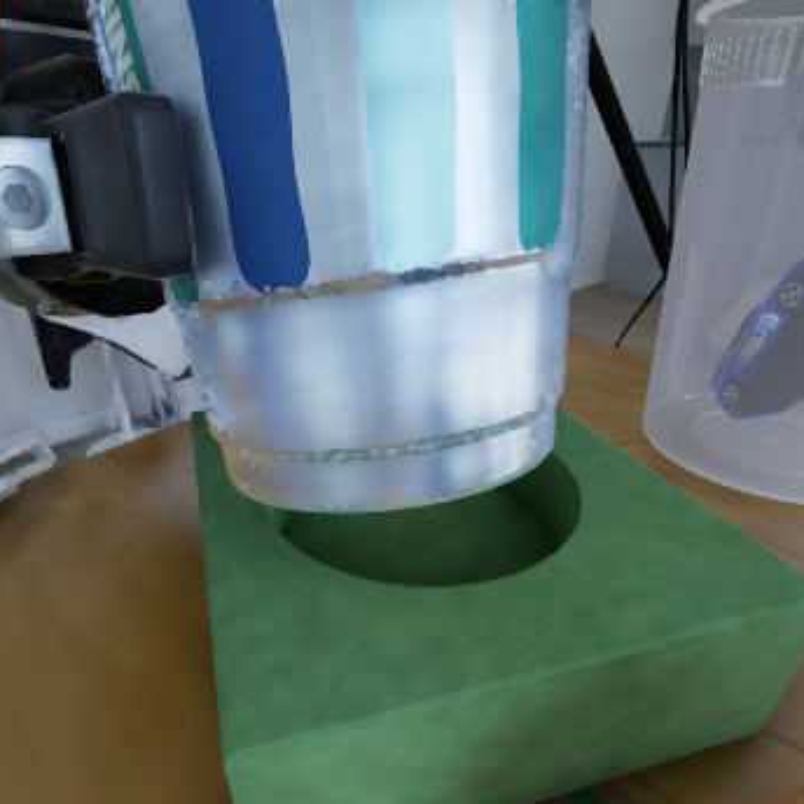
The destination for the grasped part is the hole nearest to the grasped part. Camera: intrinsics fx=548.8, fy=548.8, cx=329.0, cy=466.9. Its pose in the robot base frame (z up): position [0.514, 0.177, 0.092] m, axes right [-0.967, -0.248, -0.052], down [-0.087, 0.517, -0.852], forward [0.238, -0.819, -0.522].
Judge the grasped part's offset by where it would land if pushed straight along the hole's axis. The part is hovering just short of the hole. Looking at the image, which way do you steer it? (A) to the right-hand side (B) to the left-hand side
A

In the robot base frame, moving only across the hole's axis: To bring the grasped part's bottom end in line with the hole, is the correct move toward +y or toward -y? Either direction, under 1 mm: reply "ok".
-y

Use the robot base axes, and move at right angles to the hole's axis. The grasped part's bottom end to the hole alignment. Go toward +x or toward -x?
-x

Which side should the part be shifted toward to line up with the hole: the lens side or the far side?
the far side

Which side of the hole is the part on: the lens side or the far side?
the lens side

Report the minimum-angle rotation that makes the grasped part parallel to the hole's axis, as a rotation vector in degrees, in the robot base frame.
[-11, -9, 0]

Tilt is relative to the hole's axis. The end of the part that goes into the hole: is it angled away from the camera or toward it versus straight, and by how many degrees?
Toward the camera, 12°

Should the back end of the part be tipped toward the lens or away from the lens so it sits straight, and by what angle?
Toward the lens, 12°

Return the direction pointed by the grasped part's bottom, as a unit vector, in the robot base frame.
[-0.15, 0.19, -0.97]
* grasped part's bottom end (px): (386,450)
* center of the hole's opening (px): (416,478)
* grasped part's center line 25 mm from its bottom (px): (371,329)
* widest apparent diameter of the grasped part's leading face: 326 px
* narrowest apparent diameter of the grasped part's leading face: 99 px
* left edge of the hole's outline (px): (267,475)
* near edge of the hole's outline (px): (418,586)
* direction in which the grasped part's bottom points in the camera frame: [0.15, 0.94, 0.31]
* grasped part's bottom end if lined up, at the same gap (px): (418,419)
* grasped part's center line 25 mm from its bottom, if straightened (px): (386,334)
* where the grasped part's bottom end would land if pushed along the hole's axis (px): (385,513)
